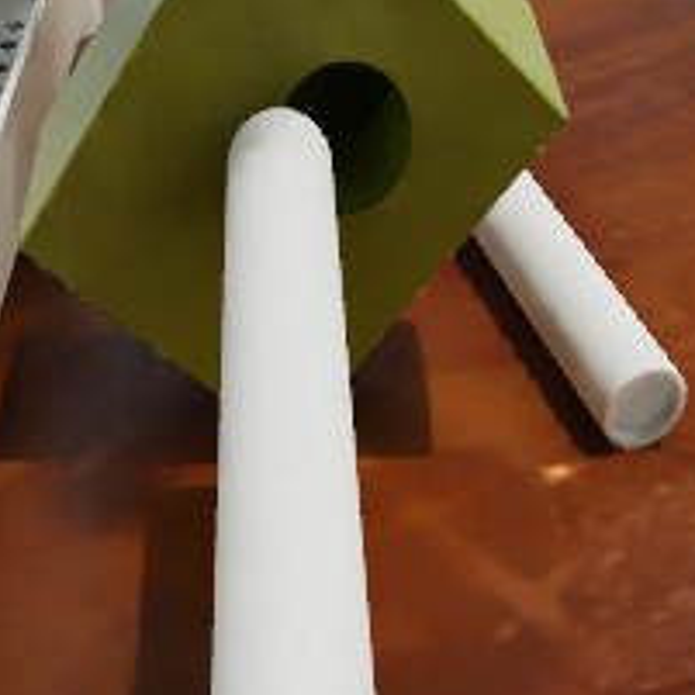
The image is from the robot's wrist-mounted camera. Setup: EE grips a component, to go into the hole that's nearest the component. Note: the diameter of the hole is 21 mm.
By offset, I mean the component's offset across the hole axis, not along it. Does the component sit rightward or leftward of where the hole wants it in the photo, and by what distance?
Leftward, 10.1 mm

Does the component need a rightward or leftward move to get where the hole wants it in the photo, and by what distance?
Rightward, 10.1 mm
